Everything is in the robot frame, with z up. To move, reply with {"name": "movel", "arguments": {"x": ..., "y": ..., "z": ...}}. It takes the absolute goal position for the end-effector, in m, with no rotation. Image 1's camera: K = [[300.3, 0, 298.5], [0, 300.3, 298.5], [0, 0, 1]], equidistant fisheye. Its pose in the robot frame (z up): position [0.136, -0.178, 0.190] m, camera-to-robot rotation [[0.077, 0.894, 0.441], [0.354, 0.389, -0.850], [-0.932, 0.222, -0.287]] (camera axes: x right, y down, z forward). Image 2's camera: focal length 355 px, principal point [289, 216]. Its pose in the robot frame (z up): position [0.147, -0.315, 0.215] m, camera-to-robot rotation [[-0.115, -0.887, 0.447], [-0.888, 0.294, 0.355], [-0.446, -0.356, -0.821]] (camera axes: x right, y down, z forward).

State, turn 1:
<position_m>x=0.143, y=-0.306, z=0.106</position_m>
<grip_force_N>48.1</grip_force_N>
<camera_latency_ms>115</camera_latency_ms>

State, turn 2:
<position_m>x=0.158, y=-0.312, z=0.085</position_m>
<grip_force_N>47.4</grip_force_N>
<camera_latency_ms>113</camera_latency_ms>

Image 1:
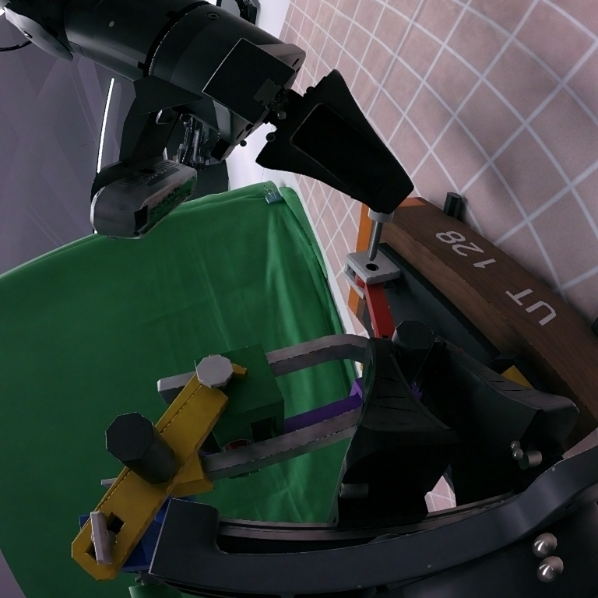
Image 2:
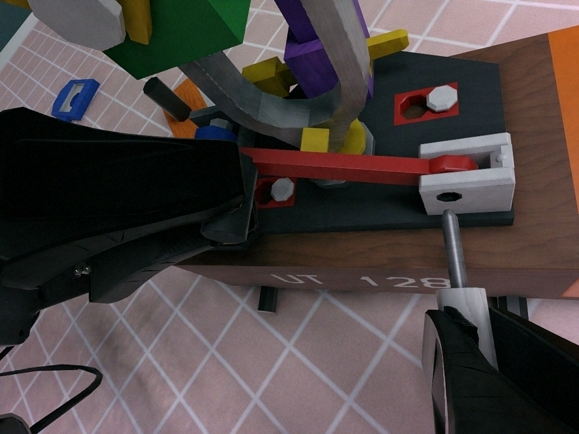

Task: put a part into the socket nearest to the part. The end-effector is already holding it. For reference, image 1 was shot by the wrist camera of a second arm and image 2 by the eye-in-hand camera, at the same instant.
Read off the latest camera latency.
113 ms

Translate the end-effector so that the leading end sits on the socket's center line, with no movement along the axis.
{"name": "movel", "arguments": {"x": 0.158, "y": -0.312, "z": 0.083}}
